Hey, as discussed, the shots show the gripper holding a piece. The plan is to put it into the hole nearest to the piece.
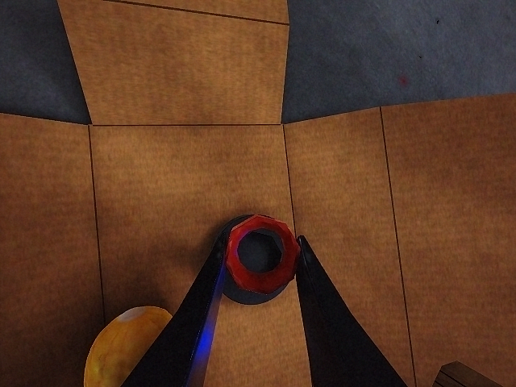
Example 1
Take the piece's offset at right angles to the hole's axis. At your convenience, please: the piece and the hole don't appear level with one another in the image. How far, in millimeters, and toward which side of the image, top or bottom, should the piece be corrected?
Toward the bottom, 12.9 mm
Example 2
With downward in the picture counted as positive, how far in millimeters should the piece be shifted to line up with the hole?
+12.9 mm
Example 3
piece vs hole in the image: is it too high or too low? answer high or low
high
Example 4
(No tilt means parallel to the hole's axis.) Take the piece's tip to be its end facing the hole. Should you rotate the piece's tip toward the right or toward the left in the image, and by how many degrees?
Toward the left, 12.9°
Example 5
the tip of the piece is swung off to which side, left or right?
right
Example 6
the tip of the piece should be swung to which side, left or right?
left
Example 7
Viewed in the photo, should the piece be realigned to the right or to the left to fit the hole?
Right
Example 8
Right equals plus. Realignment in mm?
6.8 mm
